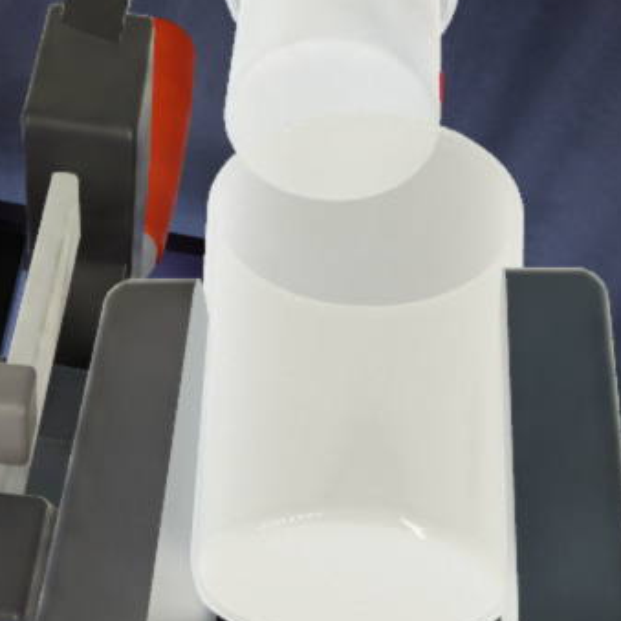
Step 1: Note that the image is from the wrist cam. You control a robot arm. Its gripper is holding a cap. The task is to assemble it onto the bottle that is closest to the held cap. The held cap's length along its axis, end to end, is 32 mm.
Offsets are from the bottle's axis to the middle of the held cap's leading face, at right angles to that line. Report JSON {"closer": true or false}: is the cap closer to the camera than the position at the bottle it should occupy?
{"closer": false}
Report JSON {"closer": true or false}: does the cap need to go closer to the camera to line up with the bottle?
{"closer": true}
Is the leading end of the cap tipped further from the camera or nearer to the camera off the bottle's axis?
nearer
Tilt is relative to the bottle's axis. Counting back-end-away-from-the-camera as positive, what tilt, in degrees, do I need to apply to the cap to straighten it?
-5 degrees
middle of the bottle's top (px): (331, 129)
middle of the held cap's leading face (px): (364, 220)
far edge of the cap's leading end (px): (358, 310)
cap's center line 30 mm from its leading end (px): (351, 575)
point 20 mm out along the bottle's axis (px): (320, 321)
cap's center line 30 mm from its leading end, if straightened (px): (352, 556)
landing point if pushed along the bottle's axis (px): (366, 156)
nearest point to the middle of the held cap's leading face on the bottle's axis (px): (327, 192)
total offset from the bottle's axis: 4.1 mm
